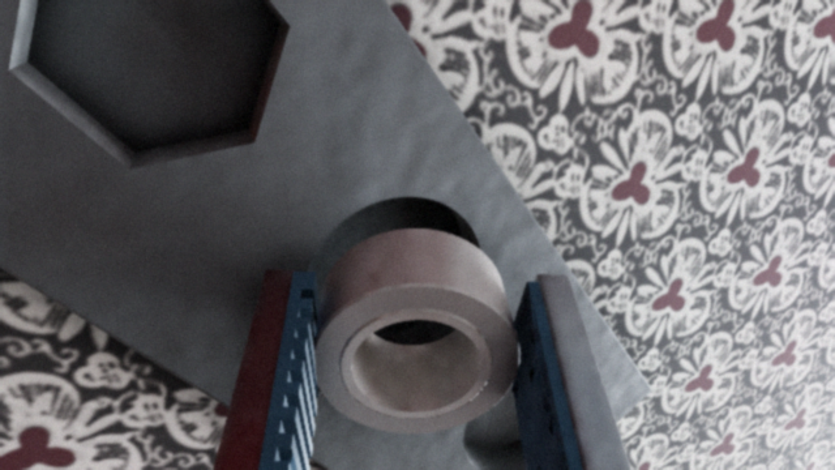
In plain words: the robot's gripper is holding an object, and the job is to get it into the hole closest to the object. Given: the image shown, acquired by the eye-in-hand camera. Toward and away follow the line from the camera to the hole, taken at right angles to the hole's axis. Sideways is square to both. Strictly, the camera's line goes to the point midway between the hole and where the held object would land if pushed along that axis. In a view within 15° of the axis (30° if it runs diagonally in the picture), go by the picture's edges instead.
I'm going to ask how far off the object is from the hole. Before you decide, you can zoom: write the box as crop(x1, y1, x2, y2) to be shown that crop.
crop(240, 140, 540, 440)
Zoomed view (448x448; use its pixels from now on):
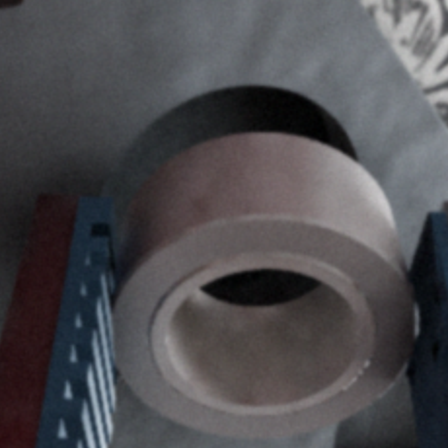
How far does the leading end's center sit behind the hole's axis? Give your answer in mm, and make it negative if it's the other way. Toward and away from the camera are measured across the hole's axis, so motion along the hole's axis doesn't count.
0.3
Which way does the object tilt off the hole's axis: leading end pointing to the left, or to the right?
right
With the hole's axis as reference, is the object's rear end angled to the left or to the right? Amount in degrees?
left, 20°
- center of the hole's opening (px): (235, 218)
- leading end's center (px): (258, 245)
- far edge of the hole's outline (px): (296, 304)
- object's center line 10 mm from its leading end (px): (261, 293)
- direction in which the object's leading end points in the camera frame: [-0.04, -0.54, 0.84]
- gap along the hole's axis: 8.5 mm
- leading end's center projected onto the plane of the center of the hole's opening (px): (239, 218)
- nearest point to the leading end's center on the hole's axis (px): (255, 245)
